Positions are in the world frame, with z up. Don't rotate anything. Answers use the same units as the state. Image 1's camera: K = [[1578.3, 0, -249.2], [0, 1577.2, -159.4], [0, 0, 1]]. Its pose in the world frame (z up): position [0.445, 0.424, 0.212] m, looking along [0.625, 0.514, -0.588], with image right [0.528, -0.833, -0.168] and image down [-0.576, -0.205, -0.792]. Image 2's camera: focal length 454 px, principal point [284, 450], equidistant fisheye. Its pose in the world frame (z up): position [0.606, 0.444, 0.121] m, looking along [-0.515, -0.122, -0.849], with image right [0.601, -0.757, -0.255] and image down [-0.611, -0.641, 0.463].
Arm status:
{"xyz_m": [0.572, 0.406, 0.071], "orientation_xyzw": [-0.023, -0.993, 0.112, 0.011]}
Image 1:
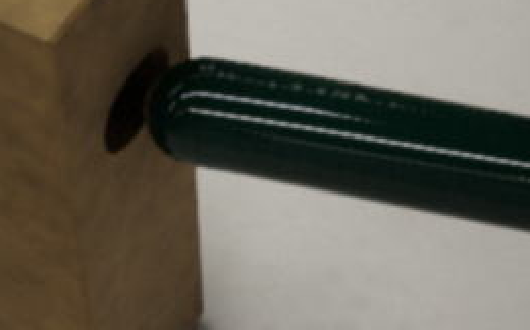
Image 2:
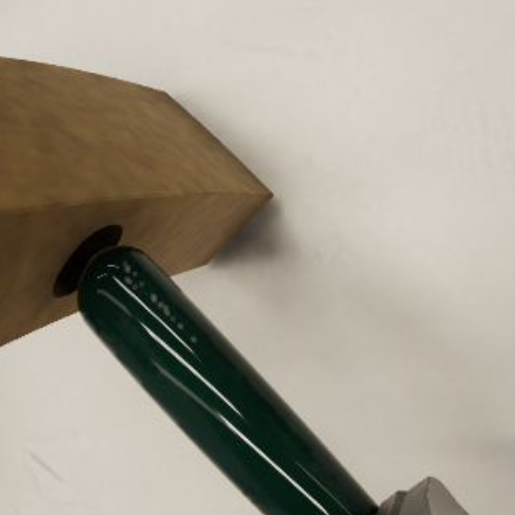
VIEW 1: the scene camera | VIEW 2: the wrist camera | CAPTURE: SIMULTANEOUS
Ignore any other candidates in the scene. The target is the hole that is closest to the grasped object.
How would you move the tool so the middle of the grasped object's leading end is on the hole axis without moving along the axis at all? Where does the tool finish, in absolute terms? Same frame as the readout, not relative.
[0.571, 0.406, 0.071]
